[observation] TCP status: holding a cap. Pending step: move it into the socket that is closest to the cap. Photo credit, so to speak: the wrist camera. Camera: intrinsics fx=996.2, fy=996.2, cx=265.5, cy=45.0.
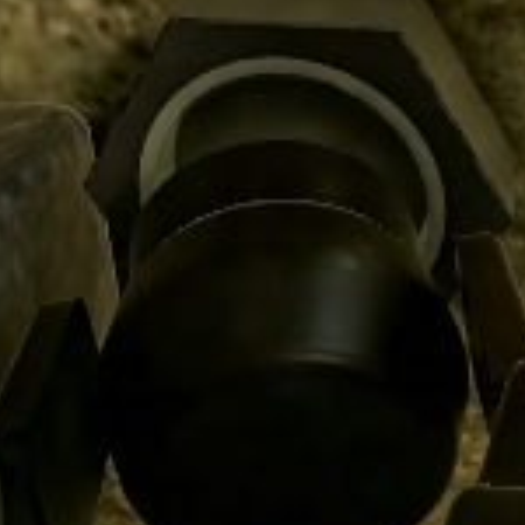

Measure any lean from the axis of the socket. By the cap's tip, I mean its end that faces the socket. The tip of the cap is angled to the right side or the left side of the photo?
It is angled to the left side.
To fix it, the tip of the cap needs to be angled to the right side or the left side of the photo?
It needs to be angled to the right side.
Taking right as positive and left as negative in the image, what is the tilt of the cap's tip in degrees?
-18°
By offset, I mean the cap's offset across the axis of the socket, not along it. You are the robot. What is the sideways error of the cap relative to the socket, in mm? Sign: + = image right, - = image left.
+1.4 mm
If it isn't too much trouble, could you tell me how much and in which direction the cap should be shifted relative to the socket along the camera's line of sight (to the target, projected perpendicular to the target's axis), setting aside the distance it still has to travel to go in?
3.0 mm toward the camera
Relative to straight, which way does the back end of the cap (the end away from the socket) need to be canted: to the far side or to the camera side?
Camera side
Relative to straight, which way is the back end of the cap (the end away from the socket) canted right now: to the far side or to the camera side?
Far side
